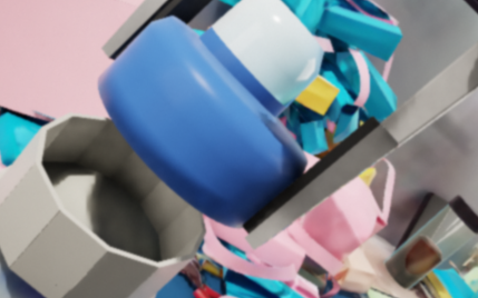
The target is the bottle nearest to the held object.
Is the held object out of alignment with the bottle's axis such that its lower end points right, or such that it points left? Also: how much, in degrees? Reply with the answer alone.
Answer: left, 4°

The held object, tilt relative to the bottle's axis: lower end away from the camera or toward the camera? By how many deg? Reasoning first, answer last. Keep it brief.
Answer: If it were straight, the held object would be seen about 64° from end-on
It's seen about 74° from end-on
Its top leans 74 - 64 = 10° away from the camera, so its lower end points toward the camera
Answer: toward, 10°

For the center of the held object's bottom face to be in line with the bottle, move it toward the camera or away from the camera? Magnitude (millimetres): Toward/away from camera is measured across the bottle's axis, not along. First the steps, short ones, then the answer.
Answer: Lower end at (180, 147), bottle at (130, 183)
Gap along the axis ≈ 13.0 mm
Pushed straight on, it lands at (153, 176)
Its miss has a component of 20.1 px away from the camera
Scale that way ≈ 1.87 px/mm
Offset = 20.1 / 1.87 = 10.7 mm
Answer: toward, 10.7 mm

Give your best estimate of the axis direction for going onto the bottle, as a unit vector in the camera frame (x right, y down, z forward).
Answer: [-0.68, 0.67, 0.30]

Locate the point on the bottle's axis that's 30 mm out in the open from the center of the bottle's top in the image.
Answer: (199, 109)

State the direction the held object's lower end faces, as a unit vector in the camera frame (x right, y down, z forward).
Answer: [-0.73, 0.67, 0.13]
